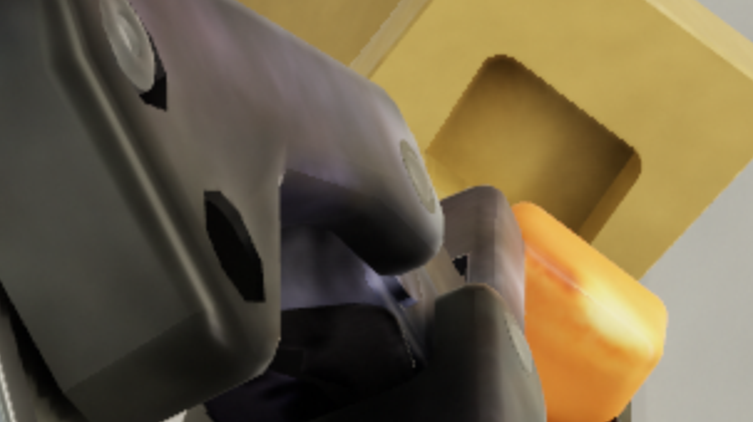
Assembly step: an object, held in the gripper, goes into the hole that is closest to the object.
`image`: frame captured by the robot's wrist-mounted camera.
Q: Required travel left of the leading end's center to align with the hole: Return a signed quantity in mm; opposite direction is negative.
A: +2.3
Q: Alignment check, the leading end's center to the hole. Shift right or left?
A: left
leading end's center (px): (559, 297)
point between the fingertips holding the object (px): (474, 367)
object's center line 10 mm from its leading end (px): (554, 344)
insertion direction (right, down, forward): [0.03, -0.45, 0.89]
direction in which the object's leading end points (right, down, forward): [0.11, -0.43, 0.90]
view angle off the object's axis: 29°
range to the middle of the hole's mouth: 22.0 cm
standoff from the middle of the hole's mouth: 32.6 mm
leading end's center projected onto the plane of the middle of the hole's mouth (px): (550, 164)
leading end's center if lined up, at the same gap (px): (537, 296)
